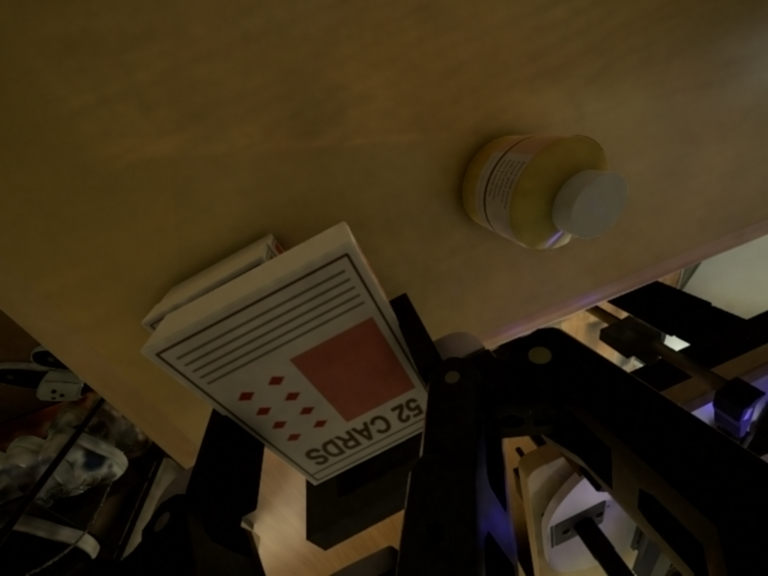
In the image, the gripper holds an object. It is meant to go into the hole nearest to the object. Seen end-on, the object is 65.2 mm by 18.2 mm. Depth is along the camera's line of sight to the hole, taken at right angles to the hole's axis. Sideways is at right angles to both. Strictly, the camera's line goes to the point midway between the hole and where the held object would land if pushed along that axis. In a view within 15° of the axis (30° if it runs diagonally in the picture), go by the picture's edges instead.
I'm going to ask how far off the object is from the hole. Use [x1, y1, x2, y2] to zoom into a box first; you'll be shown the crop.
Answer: [160, 186, 550, 576]
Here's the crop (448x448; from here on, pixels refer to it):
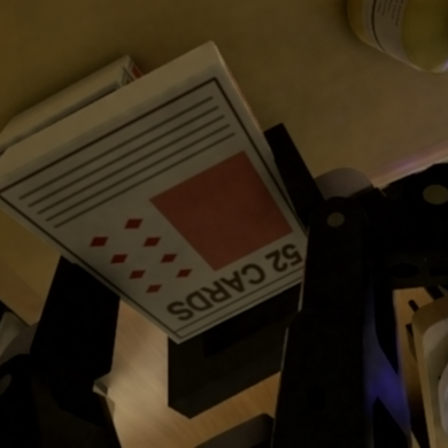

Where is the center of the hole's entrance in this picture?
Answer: [264, 304]

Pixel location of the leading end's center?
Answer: [250, 283]

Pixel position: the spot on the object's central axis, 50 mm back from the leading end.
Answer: [184, 205]

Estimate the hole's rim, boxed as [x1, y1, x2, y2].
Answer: [200, 255, 335, 359]

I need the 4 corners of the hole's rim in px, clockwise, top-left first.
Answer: [200, 318], [318, 255], [335, 289], [204, 359]

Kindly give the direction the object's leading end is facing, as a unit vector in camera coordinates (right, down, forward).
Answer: [0.41, 0.75, 0.52]

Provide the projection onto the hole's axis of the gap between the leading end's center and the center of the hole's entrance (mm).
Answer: 32.0 mm

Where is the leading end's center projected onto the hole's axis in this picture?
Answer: [233, 268]

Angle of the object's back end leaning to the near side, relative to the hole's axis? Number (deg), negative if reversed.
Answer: 1

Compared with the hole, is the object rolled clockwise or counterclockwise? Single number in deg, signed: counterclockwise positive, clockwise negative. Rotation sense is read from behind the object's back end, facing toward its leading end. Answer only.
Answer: -1

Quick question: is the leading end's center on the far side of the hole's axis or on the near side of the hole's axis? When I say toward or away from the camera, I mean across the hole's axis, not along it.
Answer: near side

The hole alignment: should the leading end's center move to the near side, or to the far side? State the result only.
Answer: far side

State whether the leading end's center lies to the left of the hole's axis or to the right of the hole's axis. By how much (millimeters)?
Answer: right, 1.3 mm

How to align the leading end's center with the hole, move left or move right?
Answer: left
